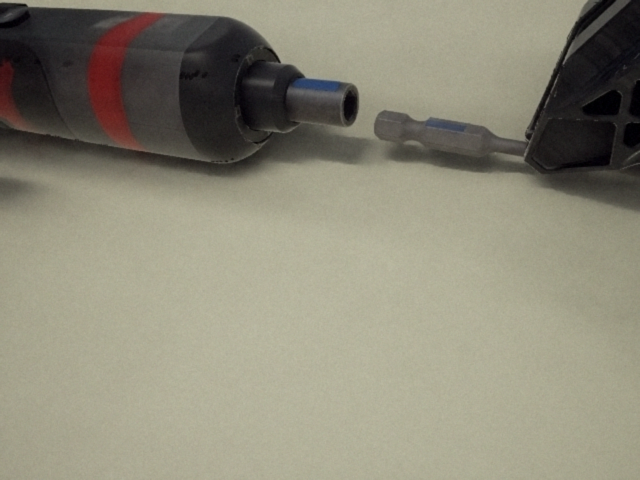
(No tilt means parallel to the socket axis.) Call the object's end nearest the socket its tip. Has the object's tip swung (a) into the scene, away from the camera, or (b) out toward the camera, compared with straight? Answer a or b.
b
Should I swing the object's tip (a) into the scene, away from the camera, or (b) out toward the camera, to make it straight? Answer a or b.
a
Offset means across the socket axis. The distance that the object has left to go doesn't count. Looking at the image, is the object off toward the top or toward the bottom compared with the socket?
It's off toward the bottom of the image.
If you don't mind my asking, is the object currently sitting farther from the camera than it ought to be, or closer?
farther
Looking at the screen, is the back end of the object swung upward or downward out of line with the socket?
downward
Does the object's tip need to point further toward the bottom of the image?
Yes
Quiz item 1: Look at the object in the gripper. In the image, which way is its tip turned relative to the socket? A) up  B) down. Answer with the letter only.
A
